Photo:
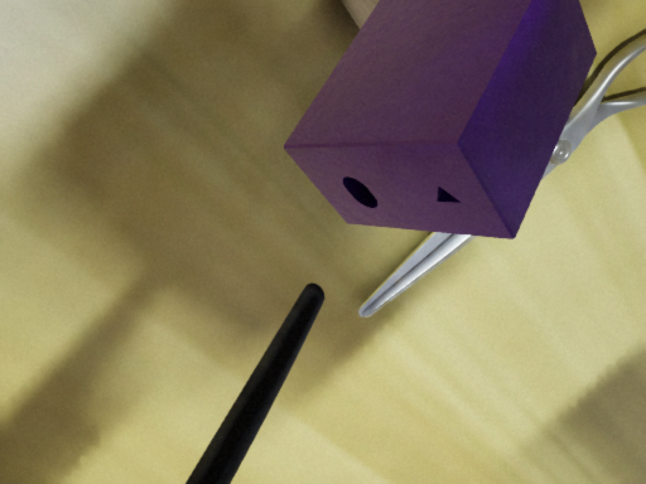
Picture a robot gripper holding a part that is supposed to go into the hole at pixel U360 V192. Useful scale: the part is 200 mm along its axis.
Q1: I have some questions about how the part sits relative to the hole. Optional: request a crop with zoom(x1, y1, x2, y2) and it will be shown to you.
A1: zoom(190, 130, 540, 480)
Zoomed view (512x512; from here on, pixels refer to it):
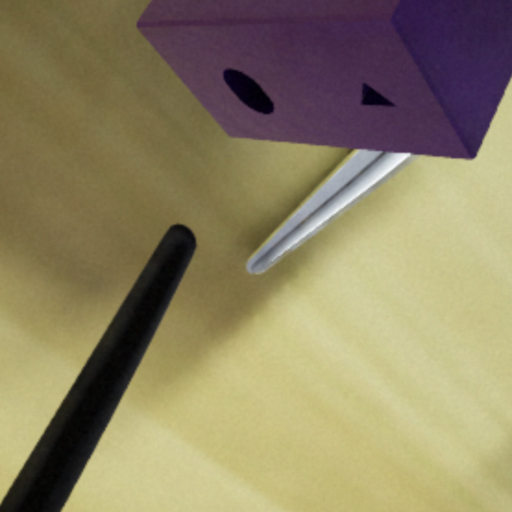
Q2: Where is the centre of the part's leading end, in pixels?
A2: (188, 228)
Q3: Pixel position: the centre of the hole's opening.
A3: (248, 92)
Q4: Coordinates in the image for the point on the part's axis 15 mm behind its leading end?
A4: (118, 352)
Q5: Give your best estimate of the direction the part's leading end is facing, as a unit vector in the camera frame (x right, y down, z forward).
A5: [0.47, -0.81, 0.36]
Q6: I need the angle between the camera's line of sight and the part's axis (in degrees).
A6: 73
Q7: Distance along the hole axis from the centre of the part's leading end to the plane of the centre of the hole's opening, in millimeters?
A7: 15 mm
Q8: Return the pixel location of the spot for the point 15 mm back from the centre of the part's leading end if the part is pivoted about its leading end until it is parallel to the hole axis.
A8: (117, 352)
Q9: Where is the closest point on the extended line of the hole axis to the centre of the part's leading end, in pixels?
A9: (183, 204)
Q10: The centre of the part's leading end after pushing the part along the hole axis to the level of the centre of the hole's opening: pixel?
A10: (249, 121)
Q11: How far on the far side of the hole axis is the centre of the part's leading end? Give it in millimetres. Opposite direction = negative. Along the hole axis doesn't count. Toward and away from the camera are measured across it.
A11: +6
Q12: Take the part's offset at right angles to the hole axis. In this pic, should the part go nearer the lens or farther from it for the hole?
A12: Nearer
